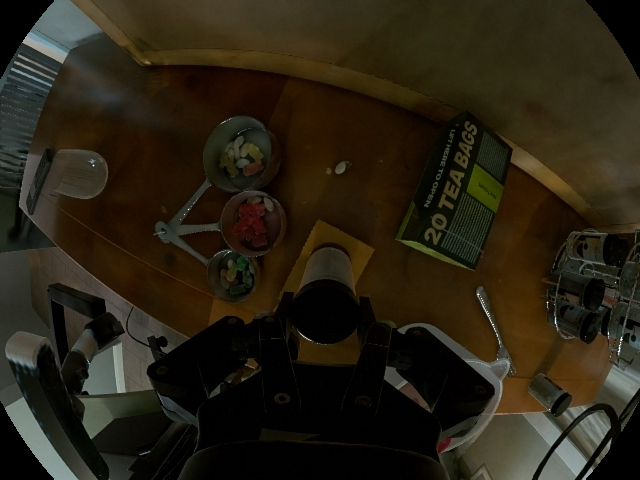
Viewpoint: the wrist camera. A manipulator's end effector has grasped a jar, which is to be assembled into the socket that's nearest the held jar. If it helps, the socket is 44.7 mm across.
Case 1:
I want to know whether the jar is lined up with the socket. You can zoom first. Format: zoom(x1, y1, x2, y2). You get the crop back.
zoom(270, 230, 390, 350)
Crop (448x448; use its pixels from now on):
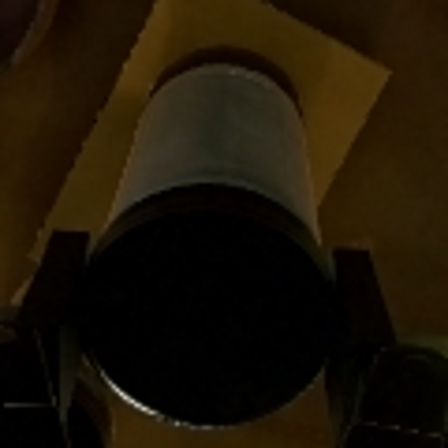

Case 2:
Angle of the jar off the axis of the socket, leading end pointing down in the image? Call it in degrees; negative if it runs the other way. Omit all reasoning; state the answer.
-11

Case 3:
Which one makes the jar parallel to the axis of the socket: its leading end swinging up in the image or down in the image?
down

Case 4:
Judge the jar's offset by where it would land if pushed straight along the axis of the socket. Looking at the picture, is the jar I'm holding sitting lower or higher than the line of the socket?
lower

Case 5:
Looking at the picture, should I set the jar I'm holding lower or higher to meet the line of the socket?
higher

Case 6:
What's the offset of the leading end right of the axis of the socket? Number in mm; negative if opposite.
0

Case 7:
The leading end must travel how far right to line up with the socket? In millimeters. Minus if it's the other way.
0

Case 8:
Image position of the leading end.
[220, 142]

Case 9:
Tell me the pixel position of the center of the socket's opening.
[222, 128]

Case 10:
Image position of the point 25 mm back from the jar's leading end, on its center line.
[217, 181]

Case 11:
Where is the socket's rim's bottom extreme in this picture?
[222, 209]

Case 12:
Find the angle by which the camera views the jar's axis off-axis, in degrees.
21

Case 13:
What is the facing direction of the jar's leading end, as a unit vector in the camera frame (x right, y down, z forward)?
[0.06, -0.25, 0.97]

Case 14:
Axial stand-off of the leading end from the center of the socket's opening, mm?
Unclear when looking along the axis: about 0 to 17 mm. A side view would settle it.

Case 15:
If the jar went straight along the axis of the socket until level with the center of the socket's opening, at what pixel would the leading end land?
[221, 137]

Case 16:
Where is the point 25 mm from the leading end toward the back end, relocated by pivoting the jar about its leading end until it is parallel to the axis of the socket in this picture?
[218, 161]
